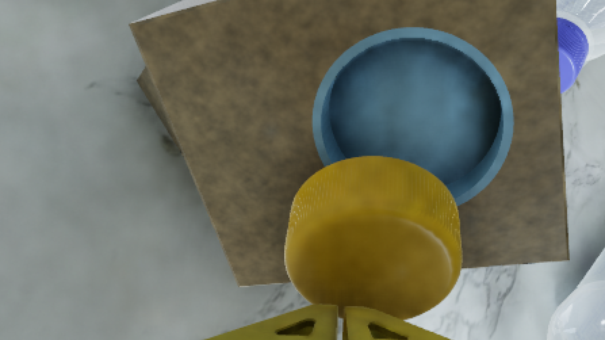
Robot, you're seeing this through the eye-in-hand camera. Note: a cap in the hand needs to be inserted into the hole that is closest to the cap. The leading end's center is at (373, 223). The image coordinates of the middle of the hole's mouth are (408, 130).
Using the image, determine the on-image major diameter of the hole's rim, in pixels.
182
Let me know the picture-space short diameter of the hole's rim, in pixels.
170
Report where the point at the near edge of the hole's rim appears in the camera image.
(432, 39)
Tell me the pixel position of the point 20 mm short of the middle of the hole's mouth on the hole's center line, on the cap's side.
(397, 181)
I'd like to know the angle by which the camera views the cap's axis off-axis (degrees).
42
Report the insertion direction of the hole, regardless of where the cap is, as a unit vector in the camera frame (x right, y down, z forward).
[0.21, -0.53, 0.82]
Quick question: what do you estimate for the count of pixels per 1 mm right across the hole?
5.6
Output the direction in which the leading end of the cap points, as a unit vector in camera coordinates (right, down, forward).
[0.09, -0.67, 0.74]
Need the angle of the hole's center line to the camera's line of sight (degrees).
23
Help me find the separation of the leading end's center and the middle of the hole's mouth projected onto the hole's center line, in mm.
10.1
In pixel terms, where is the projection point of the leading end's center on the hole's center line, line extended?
(403, 153)
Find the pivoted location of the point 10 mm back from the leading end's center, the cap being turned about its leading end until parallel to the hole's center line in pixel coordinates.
(364, 255)
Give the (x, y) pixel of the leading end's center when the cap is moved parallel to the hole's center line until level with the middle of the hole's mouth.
(380, 196)
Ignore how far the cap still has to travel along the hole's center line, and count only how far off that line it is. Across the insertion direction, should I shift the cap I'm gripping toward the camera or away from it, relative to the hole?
I should shift it toward the camera.
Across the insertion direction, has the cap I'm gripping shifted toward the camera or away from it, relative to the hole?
It has shifted away from the camera.
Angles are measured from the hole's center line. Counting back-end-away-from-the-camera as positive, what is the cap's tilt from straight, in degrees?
9 degrees
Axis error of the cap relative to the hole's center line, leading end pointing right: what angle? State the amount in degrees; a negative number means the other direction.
-8
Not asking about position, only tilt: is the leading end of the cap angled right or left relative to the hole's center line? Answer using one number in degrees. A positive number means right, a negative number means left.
-8
